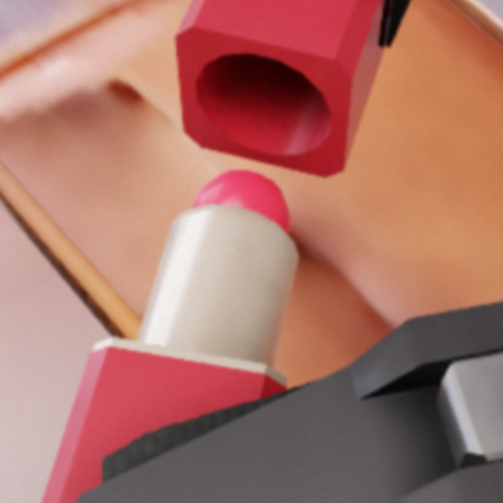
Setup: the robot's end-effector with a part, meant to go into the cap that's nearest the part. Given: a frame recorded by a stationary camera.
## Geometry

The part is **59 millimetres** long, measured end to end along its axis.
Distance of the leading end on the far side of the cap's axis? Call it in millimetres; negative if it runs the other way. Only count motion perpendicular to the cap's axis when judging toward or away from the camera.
9
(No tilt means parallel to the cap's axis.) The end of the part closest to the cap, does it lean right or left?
It leans left.
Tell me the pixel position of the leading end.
[250, 183]
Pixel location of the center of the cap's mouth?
[263, 106]
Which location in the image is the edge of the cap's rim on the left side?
[195, 78]
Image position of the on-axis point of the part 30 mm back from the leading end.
[193, 399]
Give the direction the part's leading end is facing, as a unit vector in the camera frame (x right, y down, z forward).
[0.17, -0.85, 0.50]
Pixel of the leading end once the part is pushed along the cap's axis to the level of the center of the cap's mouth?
[260, 157]
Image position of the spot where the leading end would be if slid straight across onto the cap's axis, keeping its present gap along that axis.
[252, 133]
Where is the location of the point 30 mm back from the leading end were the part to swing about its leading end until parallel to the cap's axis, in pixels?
[169, 391]
